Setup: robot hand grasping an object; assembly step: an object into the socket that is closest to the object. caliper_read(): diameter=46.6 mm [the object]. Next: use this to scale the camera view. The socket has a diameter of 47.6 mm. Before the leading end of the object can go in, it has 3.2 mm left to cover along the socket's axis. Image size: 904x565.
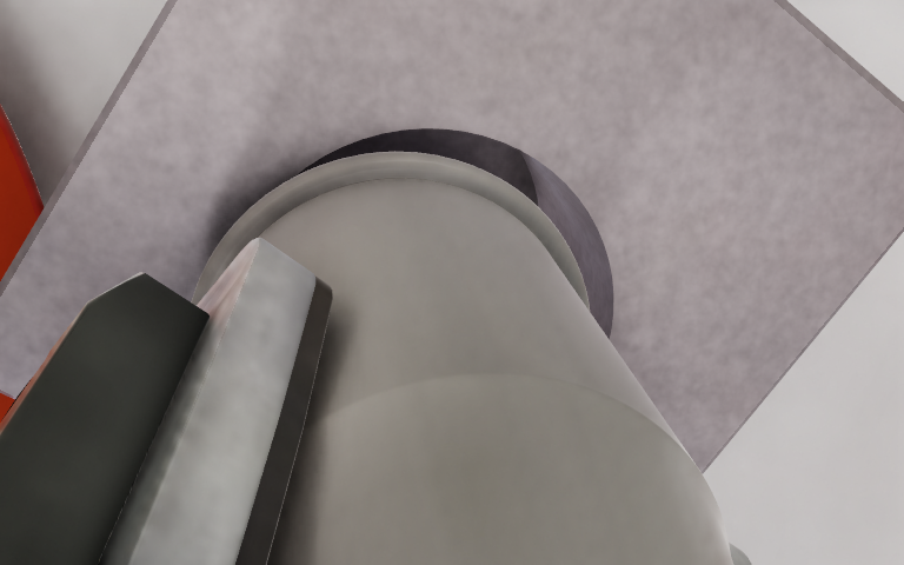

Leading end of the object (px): (393, 343)
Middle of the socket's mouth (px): (424, 324)
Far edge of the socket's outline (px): (470, 483)
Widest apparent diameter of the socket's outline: 394 px
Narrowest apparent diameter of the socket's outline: 358 px
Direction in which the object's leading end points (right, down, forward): [-0.16, -0.34, 0.93]
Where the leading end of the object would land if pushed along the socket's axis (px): (390, 332)
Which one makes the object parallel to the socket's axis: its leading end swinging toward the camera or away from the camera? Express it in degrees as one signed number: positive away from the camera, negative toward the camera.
0
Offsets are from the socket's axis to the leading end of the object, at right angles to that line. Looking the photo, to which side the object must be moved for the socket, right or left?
Right
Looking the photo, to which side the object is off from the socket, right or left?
Left
